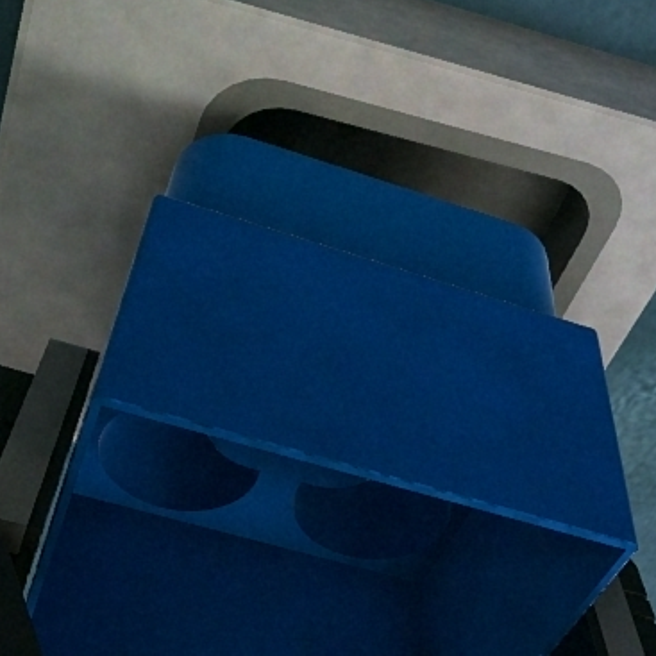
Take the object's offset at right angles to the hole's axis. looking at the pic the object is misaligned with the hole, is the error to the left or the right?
to the left

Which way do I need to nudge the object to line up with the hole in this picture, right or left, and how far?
Right, 7.8 mm

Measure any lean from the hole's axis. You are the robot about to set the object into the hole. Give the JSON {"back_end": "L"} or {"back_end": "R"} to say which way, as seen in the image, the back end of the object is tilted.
{"back_end": "L"}

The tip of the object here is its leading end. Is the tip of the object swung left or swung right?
It's swung right.

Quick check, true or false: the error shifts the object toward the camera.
True

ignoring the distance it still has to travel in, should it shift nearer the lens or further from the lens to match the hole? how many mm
further from the lens, 0.8 mm

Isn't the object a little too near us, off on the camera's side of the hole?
Yes
